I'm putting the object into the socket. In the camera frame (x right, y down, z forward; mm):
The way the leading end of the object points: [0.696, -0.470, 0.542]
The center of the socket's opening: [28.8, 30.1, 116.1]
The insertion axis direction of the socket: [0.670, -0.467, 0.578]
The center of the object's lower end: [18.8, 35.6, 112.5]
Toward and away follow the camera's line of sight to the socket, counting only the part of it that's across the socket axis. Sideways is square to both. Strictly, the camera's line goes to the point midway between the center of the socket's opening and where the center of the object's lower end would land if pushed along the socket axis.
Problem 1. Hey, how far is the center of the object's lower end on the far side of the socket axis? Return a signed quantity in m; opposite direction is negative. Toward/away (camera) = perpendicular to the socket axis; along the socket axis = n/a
0.003

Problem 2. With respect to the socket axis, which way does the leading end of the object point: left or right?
right

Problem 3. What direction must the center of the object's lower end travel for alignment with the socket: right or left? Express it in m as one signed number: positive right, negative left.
0.003

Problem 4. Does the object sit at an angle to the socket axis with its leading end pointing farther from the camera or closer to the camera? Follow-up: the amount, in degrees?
closer, 2°
